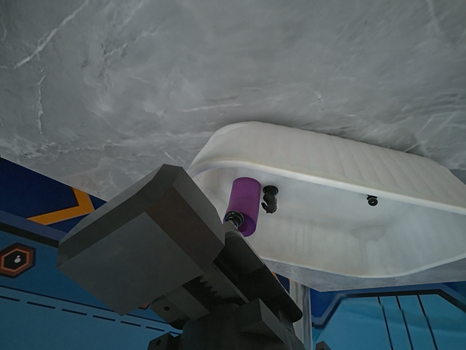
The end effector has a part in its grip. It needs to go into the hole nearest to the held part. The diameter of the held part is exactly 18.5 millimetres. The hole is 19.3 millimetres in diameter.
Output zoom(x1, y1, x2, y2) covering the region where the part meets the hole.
zoom(190, 160, 290, 260)
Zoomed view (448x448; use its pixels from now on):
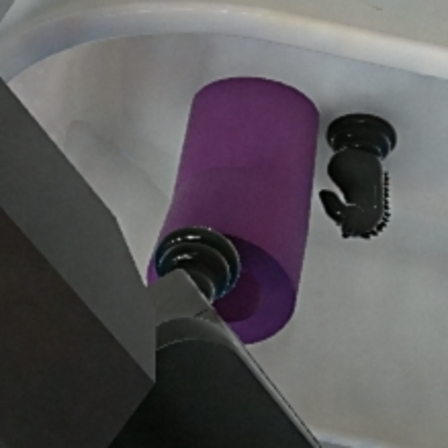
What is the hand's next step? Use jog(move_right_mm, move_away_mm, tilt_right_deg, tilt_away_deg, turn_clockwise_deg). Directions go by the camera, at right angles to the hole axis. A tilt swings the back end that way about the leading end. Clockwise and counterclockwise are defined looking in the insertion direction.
jog(6.6, 12.4, -2, 3, 0)
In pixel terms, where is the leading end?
(197, 258)
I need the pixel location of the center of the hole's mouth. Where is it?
(219, 291)
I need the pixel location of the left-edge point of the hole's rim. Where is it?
(178, 278)
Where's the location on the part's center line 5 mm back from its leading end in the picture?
(194, 273)
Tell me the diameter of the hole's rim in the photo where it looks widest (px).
86
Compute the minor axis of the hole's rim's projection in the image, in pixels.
62
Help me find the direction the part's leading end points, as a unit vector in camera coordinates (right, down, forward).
[0.16, -0.46, 0.87]
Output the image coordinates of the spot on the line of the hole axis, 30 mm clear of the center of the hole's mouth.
(192, 394)
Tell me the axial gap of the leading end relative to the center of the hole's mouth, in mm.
5.2
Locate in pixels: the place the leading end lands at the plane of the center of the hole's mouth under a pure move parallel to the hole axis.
(202, 243)
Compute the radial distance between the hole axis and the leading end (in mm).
14.0
